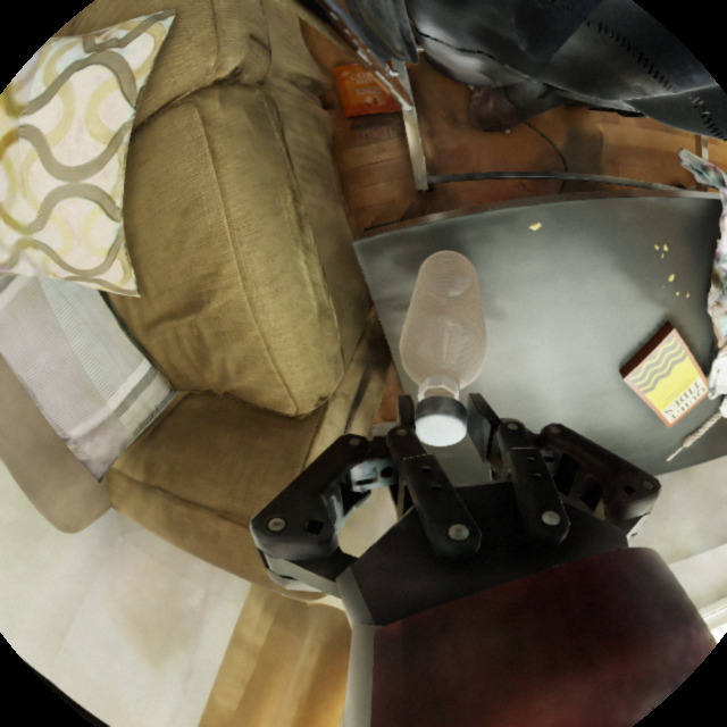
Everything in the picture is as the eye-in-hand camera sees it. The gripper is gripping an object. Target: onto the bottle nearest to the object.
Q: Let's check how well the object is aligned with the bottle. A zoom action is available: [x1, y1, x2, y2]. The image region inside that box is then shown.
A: [380, 350, 500, 470]
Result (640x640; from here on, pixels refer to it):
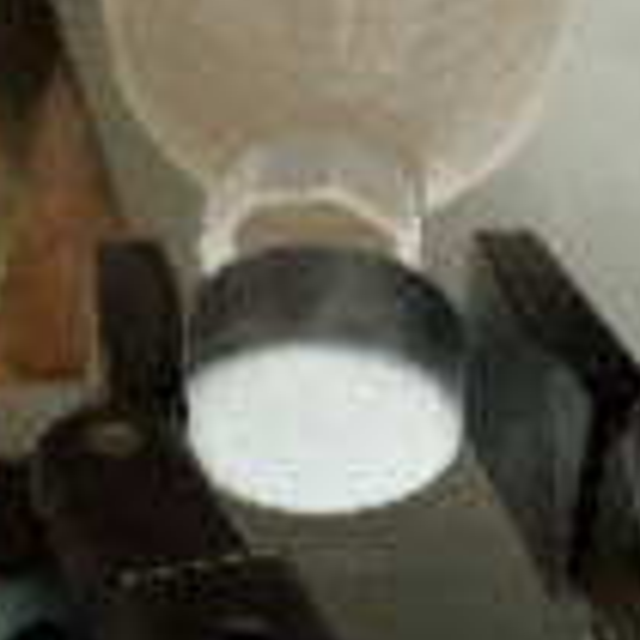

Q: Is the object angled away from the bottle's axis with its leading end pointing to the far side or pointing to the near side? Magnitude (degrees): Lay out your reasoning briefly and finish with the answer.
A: Leading end at (321, 337)
10 mm back along its center line: (313, 413)
If it were straight, that would be at (314, 408)
The difference has a component of 5.6 px to the far side
At about 6.55 px/mm, that's 5.6 / 6.55 = 0.9 mm
Its back end leans asin(0.9 / 10) = 5° that way, so its leading end points to the near side
Final answer: 5 degrees to the near side

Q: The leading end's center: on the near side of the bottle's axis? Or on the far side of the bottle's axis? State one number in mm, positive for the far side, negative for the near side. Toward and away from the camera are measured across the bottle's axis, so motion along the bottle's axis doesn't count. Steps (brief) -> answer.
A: Leading end at (321, 337), bottle at (309, 270)
Gap along the axis ≈ 9.9 mm
Pushed straight on, it lands at (326, 271)
Its miss has a component of 0.7 px to the near side
Scale that way ≈ 6.61 px/mm
Offset = 0.7 / 6.61 = 0.1 mm
Final answer: -0.1
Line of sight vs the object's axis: 51 degrees
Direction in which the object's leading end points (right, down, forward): [0.24, -0.67, 0.71]
